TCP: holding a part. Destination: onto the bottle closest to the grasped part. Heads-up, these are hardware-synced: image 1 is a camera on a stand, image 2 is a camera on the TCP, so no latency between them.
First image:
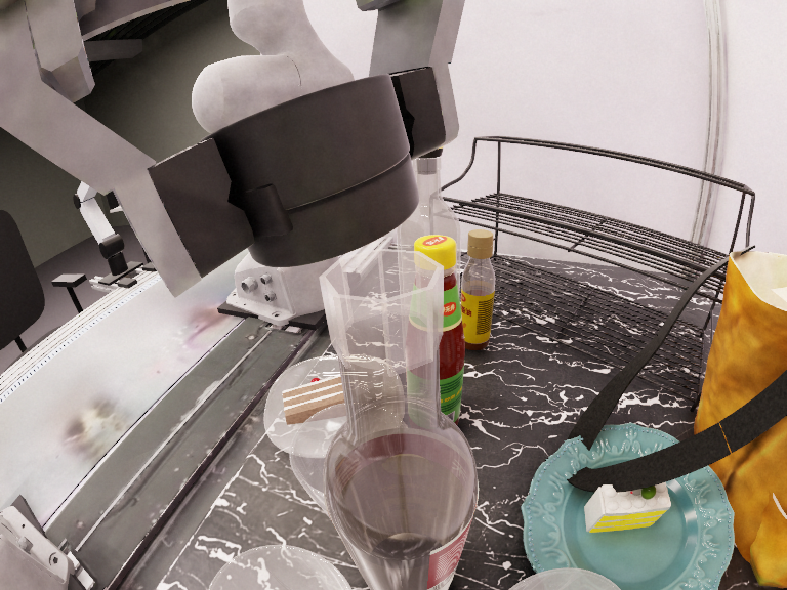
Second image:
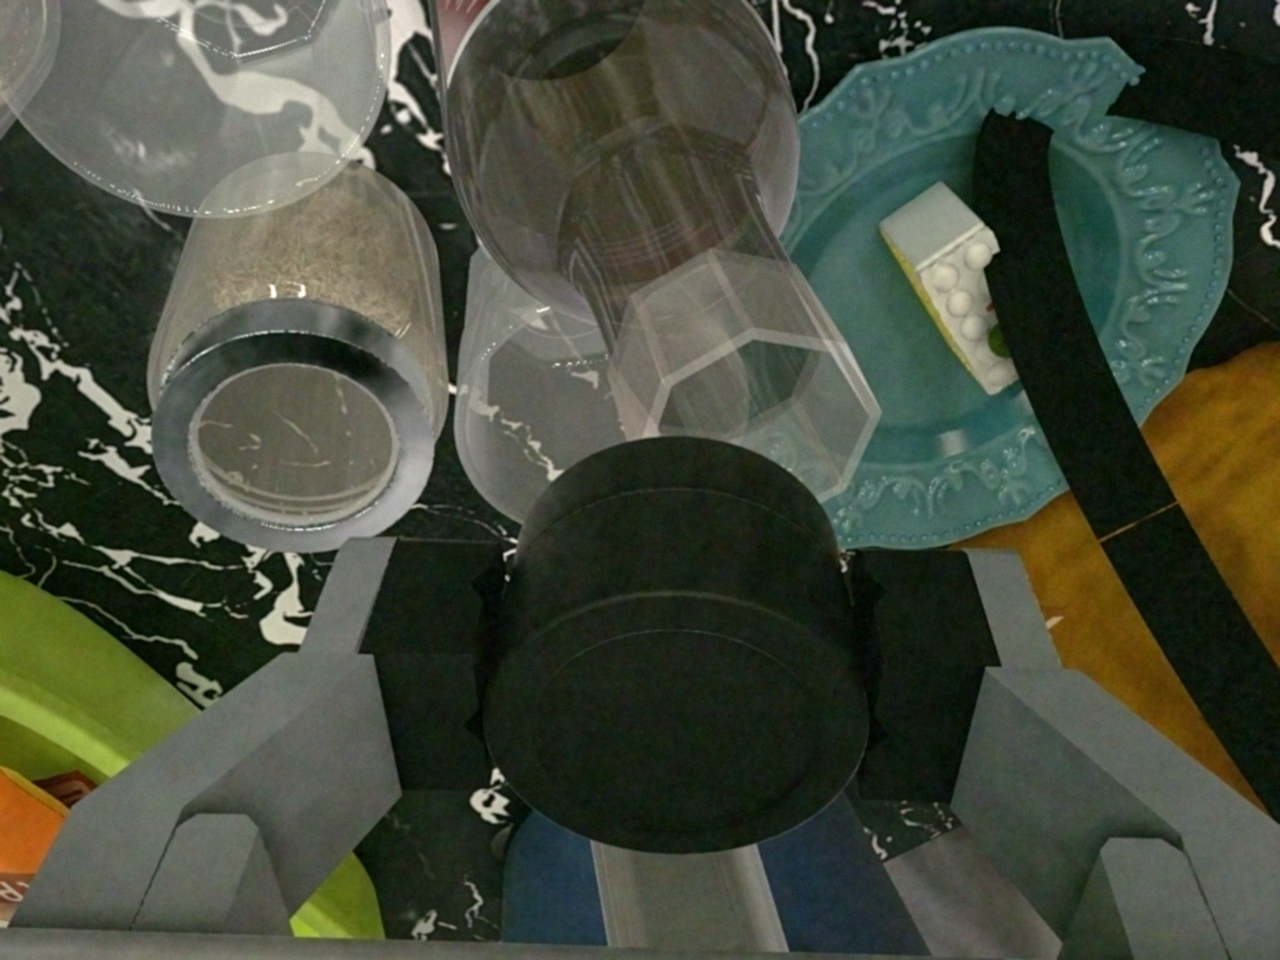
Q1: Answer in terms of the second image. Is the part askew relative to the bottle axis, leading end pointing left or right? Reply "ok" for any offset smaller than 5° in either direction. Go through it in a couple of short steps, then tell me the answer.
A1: Leading end at (676, 567)
20 mm back along its center line: (674, 711)
If it were straight, that would be at (722, 715)
The difference has a component of 42.4 px left
At about 11.2 px/mm, that's 42.4 / 11.2 = 3.8 mm
Its rear end leans asin(3.8 / 20) = 11° that way, so its leading end points right
=> Right

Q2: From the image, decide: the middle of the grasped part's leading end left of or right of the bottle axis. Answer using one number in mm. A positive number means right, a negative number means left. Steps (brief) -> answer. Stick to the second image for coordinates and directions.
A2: Leading end at (676, 567), bottle at (758, 437)
Gap along the axis ≈ 16.7 mm
Pushed straight on, it lands at (647, 472)
Its miss has a component of 116.9 px left
Scale that way ≈ 8.71 px/mm
Offset = 116.9 / 8.71 = 13.4 mm
=> -13.4

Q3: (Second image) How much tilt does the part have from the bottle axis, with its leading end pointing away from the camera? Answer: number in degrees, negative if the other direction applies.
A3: 6

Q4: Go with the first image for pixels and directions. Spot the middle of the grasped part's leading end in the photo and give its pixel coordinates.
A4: (333, 218)

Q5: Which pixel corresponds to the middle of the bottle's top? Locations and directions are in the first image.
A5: (381, 271)

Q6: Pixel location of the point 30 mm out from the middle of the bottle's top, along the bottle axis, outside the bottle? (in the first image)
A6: (370, 140)

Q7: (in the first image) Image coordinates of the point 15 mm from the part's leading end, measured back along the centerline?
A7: (306, 143)

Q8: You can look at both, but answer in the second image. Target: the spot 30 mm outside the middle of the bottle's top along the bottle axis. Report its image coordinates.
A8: (842, 618)

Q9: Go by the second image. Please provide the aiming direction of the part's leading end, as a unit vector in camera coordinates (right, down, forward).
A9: [0.04, -0.57, 0.82]

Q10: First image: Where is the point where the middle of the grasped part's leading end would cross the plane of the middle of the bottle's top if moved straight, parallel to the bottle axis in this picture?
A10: (343, 296)
